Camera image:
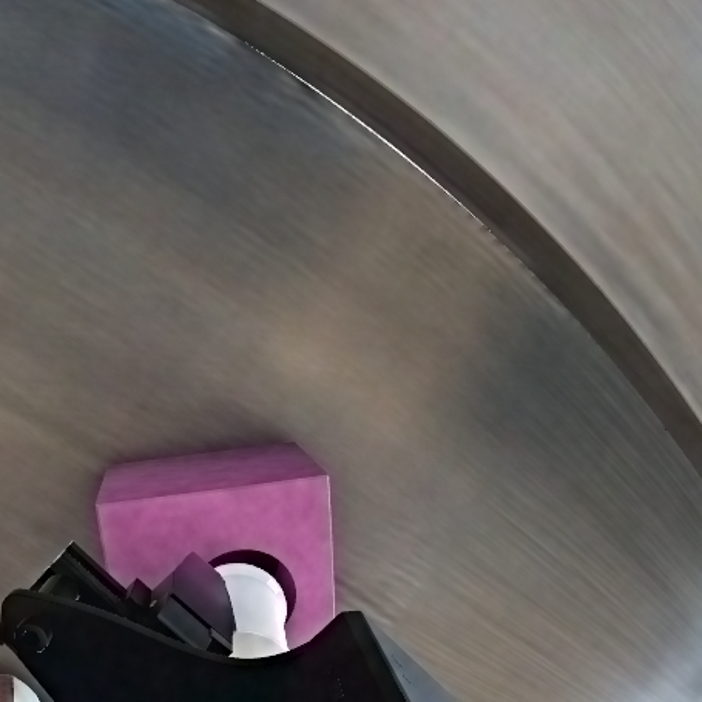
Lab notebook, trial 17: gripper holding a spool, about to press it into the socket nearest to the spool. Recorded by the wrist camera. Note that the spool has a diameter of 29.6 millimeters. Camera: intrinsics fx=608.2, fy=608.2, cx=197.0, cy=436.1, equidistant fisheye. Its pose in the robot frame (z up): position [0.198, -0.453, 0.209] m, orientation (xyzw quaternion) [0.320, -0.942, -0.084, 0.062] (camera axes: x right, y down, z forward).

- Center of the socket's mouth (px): (242, 600)
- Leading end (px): (236, 609)
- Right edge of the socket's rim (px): (295, 584)
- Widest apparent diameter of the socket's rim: 110 px
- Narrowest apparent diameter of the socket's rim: 96 px
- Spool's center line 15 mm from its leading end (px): (236, 630)
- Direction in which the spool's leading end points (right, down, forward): [0.06, -0.11, 0.99]
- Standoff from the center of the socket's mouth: 2 mm
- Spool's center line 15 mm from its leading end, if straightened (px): (243, 634)
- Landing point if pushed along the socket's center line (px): (235, 605)
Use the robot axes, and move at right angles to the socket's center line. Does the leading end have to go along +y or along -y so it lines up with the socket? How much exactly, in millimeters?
3 mm -y
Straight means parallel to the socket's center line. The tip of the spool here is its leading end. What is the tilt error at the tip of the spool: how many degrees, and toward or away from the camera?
7° away from the camera
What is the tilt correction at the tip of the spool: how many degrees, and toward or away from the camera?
7° toward the camera
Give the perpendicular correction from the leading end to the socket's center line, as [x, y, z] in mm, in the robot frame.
[-0.5, -2.7, 0.0]
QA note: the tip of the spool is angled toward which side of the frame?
Right
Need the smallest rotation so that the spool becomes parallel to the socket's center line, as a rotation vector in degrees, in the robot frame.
[0, -9, 0]
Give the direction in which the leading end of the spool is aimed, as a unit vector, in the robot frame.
[-0.15, 0.00, -0.99]
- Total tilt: 9°
